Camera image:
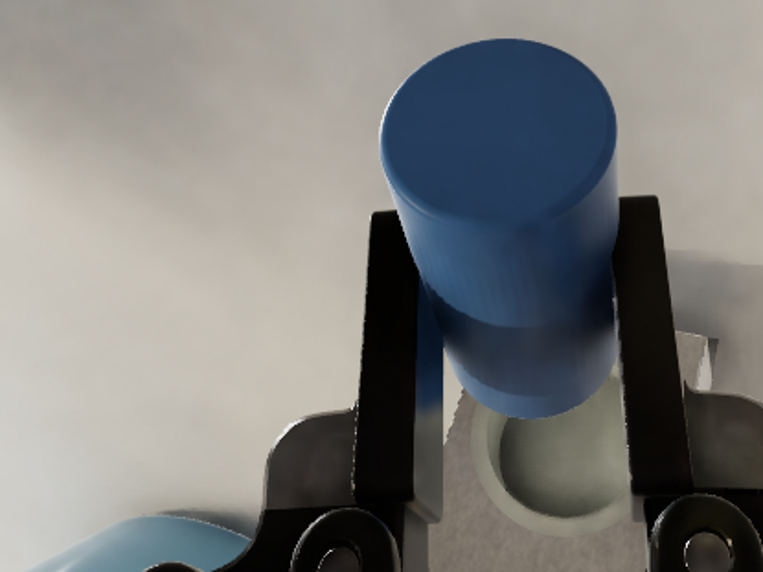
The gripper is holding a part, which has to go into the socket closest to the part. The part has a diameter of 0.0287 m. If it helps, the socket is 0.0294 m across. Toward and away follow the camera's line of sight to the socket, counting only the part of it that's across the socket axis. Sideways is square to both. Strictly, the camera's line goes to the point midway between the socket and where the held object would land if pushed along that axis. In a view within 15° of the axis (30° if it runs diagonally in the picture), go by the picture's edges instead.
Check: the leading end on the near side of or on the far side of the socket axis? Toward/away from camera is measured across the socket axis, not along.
Far side
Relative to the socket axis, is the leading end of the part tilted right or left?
Left
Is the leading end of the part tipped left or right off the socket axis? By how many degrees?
6° left
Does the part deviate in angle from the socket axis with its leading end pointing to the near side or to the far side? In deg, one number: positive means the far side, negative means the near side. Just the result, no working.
2
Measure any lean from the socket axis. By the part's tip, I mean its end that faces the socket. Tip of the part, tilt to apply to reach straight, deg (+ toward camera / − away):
2°
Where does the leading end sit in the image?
(532, 334)
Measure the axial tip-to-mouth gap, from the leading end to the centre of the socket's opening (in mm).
24.7
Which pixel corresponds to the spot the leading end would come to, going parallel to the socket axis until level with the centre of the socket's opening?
(557, 391)
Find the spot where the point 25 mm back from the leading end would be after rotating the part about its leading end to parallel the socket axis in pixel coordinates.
(500, 260)
